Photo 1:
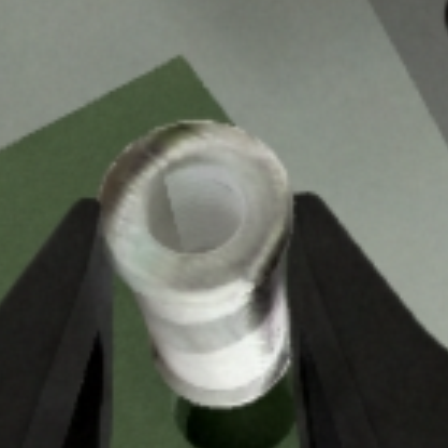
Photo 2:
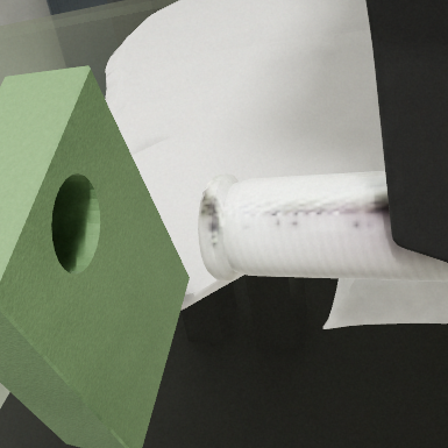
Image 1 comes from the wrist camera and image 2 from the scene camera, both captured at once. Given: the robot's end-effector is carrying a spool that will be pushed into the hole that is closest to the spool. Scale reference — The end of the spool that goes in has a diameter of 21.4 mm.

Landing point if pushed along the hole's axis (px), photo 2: (76, 224)
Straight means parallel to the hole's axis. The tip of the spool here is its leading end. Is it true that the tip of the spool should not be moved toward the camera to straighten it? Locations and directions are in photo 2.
No
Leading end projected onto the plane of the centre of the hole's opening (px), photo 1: (238, 400)
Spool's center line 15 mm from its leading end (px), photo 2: (294, 226)
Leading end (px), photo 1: (222, 340)
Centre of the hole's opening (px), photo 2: (77, 224)
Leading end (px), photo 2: (216, 227)
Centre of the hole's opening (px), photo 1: (235, 399)
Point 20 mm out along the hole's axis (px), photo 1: (226, 365)
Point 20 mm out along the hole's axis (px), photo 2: (159, 226)
